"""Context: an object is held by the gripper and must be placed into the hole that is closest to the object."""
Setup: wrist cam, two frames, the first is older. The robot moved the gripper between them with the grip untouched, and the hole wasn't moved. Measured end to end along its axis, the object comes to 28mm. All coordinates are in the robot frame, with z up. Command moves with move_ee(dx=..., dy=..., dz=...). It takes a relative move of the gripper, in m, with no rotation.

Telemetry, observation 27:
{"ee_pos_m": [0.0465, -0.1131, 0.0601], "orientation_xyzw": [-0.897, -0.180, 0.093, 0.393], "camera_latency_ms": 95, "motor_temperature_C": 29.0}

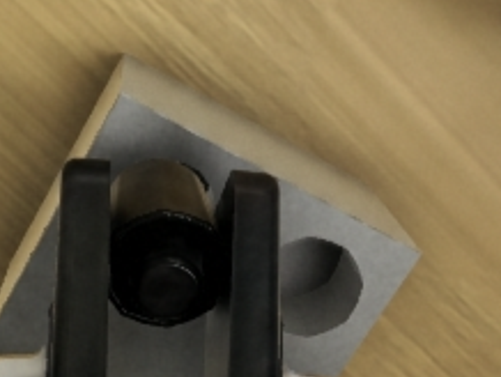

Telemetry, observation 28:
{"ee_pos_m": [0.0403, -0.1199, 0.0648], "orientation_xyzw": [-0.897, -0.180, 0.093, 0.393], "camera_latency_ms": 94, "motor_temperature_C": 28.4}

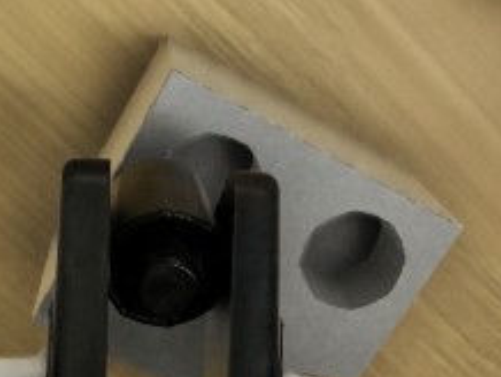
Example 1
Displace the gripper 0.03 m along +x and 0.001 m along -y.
move_ee(dx=0.0300, dy=-0.0010, dz=0.0000)
